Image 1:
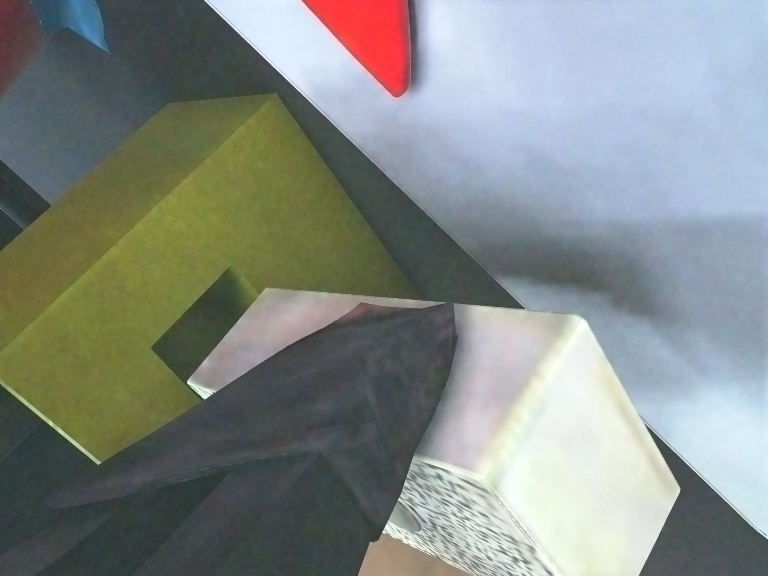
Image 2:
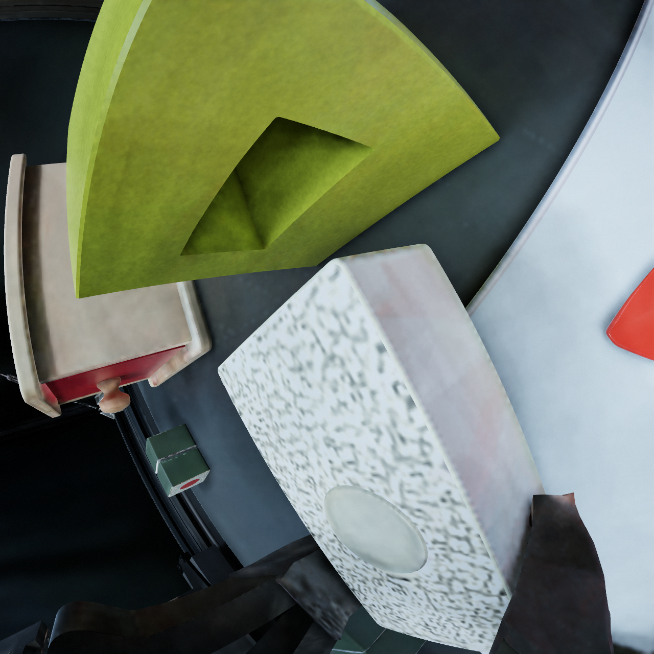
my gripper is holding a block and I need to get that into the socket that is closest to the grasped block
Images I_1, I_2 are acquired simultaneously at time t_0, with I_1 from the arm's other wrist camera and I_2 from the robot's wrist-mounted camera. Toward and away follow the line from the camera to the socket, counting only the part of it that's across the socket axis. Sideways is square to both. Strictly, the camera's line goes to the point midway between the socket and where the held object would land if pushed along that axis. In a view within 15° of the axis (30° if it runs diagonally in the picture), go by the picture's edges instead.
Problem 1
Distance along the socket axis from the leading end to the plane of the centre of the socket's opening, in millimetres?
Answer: 23.1 mm
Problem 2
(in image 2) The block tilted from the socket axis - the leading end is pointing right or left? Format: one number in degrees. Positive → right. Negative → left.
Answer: -7
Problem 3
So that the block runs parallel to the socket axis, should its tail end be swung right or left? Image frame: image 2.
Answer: Left
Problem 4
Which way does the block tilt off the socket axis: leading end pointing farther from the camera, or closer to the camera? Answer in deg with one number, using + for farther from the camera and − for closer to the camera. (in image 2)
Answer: 0
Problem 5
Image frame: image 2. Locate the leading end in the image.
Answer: (310, 309)
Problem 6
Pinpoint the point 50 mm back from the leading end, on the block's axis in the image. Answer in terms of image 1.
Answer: (477, 448)
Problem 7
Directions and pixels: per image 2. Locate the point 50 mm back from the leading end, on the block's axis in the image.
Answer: (445, 549)
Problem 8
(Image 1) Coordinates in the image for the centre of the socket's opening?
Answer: (249, 366)
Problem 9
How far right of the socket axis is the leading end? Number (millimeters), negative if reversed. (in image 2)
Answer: -0.1
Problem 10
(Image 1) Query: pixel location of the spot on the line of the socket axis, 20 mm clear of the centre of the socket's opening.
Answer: (297, 390)
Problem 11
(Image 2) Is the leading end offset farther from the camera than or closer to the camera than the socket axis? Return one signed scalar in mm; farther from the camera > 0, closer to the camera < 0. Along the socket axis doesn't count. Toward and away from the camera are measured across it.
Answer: -3.6
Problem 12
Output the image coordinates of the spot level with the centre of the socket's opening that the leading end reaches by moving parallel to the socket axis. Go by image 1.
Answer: (233, 368)
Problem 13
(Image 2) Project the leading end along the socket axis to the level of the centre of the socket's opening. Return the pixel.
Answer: (264, 193)
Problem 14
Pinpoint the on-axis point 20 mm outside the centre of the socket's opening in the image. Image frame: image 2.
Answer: (305, 295)
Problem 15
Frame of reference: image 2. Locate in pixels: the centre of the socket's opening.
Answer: (267, 201)
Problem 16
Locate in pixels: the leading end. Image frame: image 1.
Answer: (290, 396)
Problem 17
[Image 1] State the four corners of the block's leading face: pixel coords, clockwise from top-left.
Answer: (263, 286), (379, 410), (314, 501), (183, 380)
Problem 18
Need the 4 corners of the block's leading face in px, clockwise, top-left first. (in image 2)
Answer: (215, 369), (336, 252), (426, 239), (299, 334)
